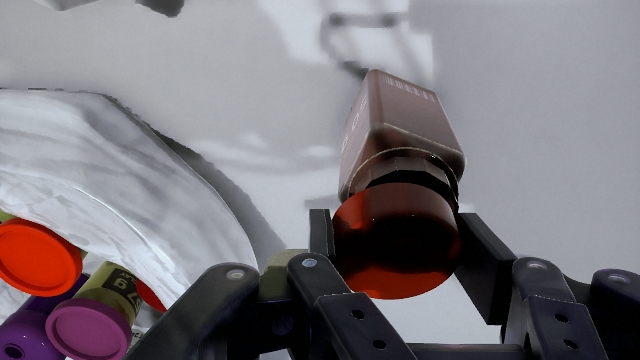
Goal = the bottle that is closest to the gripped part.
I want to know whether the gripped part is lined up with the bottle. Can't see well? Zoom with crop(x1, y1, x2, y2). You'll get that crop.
crop(290, 120, 530, 360)
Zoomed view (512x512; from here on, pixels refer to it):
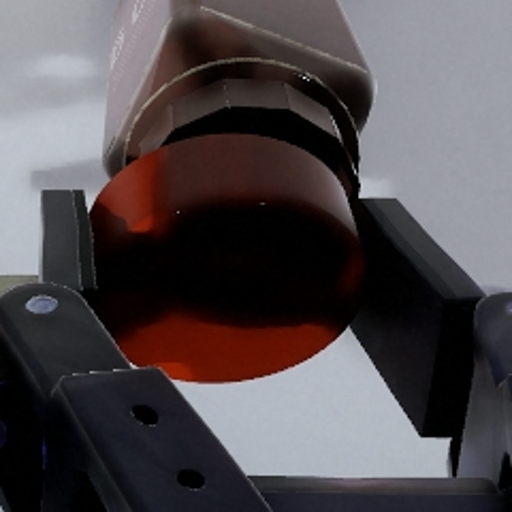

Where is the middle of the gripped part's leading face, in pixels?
(215, 235)

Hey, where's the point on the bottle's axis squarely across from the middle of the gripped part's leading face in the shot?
(250, 225)

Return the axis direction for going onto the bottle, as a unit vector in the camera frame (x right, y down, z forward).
[0.07, -0.48, 0.87]

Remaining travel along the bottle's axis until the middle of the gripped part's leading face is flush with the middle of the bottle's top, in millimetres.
7 mm

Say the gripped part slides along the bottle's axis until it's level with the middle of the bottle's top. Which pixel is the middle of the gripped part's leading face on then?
(213, 213)

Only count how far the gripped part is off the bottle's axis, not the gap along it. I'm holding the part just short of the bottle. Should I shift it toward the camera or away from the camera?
I should shift it toward the camera.

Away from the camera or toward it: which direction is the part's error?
Away from the camera.

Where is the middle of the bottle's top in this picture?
(246, 204)

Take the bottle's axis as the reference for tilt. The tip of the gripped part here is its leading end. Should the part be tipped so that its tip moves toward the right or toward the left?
Its tip should move toward the right.

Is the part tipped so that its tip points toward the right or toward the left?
Its tip points toward the left.

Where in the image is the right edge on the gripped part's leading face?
(349, 214)

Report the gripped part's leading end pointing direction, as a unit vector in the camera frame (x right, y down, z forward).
[-0.01, -0.62, 0.79]

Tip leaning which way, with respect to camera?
Toward the camera.

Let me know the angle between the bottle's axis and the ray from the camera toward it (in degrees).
33.5°
